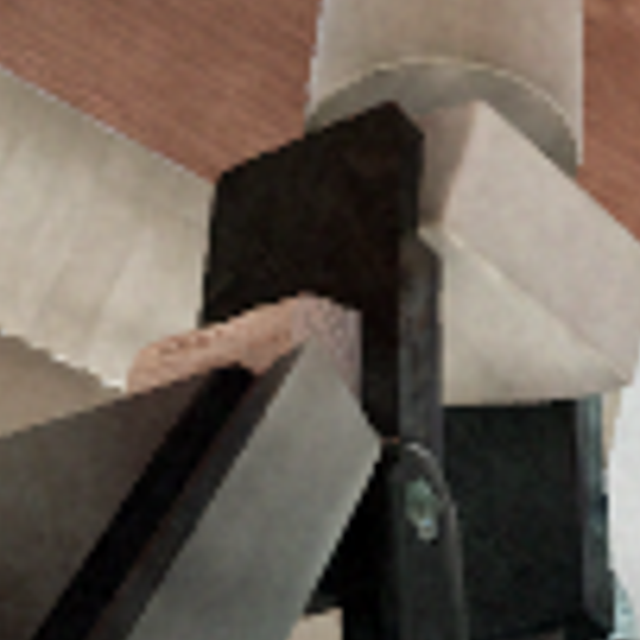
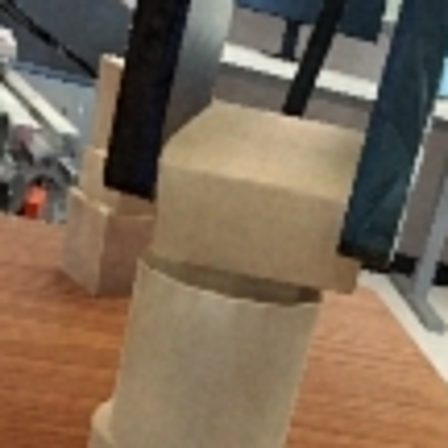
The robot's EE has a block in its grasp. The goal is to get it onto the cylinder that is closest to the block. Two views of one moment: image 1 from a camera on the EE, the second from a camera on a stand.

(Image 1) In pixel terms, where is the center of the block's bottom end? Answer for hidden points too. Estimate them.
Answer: (469, 211)
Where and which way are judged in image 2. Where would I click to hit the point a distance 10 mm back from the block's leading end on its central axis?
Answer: (270, 173)
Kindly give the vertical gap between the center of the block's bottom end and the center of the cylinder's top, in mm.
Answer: 6.2 mm
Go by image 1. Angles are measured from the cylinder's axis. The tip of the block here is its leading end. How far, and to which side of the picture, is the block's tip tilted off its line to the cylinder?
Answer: 11.8° to the right
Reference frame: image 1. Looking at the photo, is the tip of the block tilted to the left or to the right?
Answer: To the right.
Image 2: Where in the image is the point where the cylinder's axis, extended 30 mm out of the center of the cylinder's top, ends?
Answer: (277, 73)
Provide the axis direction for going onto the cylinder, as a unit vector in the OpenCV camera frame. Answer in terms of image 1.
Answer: [0.08, -0.69, 0.72]
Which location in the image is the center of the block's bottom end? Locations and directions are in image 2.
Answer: (260, 234)
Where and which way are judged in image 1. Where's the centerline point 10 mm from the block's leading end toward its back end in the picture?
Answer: (442, 295)
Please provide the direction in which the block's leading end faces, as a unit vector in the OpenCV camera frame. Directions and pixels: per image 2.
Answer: [-0.21, 0.80, 0.56]
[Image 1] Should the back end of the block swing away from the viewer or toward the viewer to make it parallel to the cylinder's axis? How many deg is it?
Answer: toward, 7.3°
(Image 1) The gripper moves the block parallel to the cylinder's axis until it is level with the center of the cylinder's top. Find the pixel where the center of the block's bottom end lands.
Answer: (471, 164)
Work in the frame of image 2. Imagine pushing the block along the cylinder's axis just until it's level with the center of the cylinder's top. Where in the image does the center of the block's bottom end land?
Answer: (252, 271)
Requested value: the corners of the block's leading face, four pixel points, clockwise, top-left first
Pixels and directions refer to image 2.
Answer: (179, 178), (355, 214), (354, 298), (145, 258)
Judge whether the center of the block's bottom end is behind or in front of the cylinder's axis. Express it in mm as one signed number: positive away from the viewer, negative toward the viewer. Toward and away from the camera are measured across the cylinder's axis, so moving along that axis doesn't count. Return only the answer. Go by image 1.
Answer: 0.6
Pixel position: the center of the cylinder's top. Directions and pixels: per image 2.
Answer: (234, 271)
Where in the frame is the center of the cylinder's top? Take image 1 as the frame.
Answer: (440, 159)
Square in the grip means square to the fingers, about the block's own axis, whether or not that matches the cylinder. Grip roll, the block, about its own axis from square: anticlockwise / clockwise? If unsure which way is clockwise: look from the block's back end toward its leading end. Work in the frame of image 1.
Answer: anticlockwise
